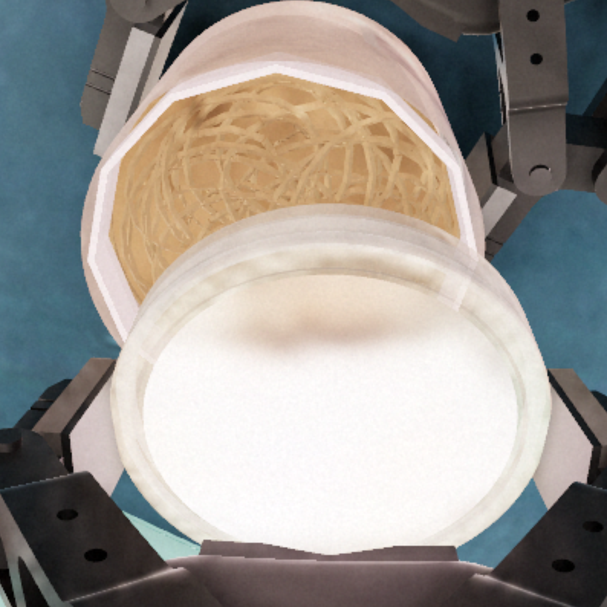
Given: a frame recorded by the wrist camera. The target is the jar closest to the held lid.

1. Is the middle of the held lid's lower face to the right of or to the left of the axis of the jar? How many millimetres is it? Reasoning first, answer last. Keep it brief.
Leading end at (330, 393), jar at (274, 261)
Gap along the axis ≈ 6.2 mm
Pushed straight on, it lands at (330, 375)
Its miss has a component of 57.7 px to the right
Scale that way ≈ 5.03 px/mm
Offset = 57.7 / 5.03 = 11.5 mm
=> 11.5 mm right
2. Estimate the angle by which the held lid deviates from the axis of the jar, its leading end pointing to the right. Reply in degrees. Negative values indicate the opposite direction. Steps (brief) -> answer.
Leading end at (330, 393)
10 mm back along its center line: (330, 425)
If it were straight, that would be at (331, 425)
The difference has a component of 1.6 px to the left
At about 5.26 px/mm, that's 1.6 / 5.26 = 0.3 mm
Its rear end leans asin(0.3 / 10) = 2° that way, so its leading end points to the right
=> 2
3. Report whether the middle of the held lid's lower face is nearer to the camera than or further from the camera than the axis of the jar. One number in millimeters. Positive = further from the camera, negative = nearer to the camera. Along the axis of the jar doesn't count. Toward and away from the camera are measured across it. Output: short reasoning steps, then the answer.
Leading end at (330, 393), jar at (274, 261)
Gap along the axis ≈ 6.2 mm
Pushed straight on, it lands at (330, 375)
Its miss has a component of 112.9 px further from the camera
Scale that way ≈ 4.24 px/mm
Offset = 112.9 / 4.24 = 26.6 mm
=> 26.6
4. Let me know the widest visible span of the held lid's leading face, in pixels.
409
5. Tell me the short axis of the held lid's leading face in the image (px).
325
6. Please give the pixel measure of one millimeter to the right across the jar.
5.2
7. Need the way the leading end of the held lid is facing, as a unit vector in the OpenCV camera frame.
[0.04, -0.40, 0.92]
